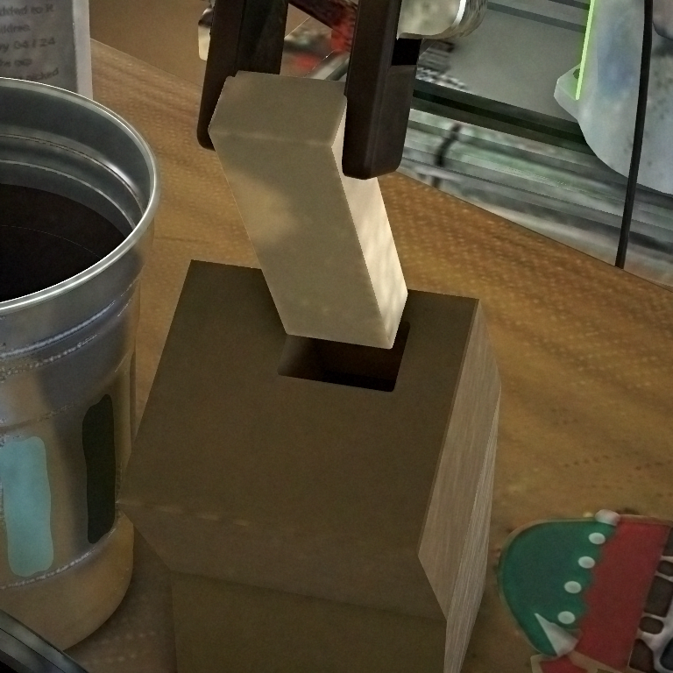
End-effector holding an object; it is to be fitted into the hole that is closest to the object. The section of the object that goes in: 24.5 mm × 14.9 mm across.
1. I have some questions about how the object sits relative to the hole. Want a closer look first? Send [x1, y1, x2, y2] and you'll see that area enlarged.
[140, 30, 560, 450]
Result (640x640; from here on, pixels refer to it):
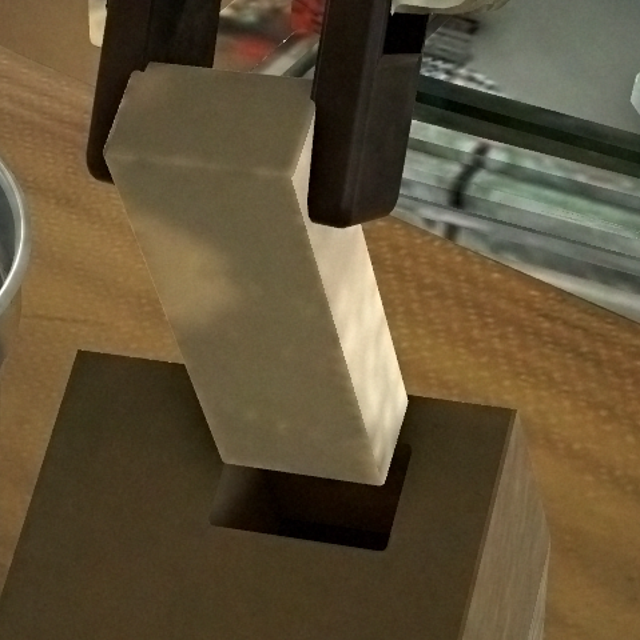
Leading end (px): (315, 432)
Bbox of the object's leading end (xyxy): [221, 378, 409, 488]
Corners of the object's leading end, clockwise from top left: (248, 378), (409, 400), (385, 488), (221, 464)
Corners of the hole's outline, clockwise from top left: (236, 419), (413, 444), (386, 552), (206, 524)
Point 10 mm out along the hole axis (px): (297, 453)
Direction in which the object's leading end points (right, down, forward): [0.17, 0.50, 0.85]
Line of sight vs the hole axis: 28.0 degrees
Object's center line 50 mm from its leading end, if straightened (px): (244, 257)
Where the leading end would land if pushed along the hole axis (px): (320, 443)
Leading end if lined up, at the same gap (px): (305, 473)
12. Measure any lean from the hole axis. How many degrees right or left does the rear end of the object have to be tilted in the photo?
2.1° left.
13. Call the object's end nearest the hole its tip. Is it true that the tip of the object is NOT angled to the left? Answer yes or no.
no
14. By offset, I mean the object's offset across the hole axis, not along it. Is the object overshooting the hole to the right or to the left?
right
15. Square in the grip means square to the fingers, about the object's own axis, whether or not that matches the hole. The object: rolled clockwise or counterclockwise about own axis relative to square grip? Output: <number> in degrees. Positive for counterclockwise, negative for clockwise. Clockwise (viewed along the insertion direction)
5.3
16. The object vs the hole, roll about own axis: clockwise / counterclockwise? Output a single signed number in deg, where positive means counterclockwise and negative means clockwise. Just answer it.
-0.2
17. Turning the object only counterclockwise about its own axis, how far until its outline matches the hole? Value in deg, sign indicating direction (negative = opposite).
0.2
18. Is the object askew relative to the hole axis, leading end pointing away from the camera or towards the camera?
Towards
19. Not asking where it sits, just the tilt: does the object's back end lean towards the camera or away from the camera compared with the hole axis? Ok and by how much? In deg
Away, 3.4 degrees
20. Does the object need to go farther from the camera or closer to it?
Closer to the camera, by 5.6 mm.
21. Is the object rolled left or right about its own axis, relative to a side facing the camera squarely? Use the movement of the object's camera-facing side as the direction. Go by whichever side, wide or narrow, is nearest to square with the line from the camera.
Left
